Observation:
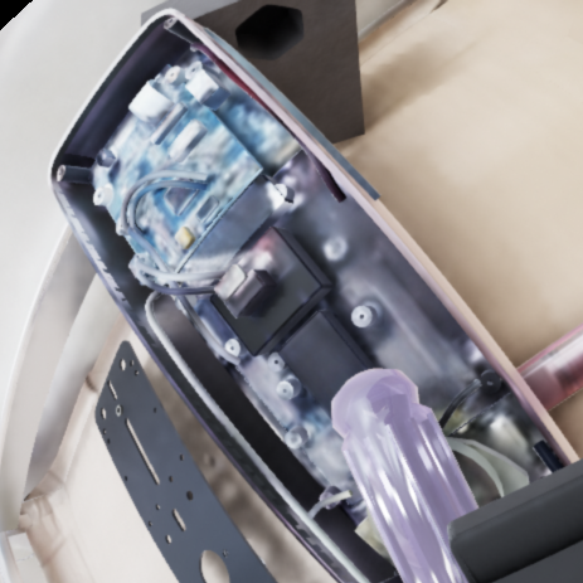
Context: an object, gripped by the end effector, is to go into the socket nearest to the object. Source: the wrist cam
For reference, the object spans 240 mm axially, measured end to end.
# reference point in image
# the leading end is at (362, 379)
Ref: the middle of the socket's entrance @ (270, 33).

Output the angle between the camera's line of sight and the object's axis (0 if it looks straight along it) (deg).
70°

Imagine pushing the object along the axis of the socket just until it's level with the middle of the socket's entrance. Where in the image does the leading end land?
(235, 62)

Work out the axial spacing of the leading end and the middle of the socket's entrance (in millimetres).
162 mm

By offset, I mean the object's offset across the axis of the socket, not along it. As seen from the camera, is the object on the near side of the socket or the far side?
far

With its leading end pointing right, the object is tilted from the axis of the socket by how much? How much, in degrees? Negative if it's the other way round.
-1

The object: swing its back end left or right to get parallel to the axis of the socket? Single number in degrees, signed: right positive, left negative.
-1

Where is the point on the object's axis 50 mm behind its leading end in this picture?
(450, 567)

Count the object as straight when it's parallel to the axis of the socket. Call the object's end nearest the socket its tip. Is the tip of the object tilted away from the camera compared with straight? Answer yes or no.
yes
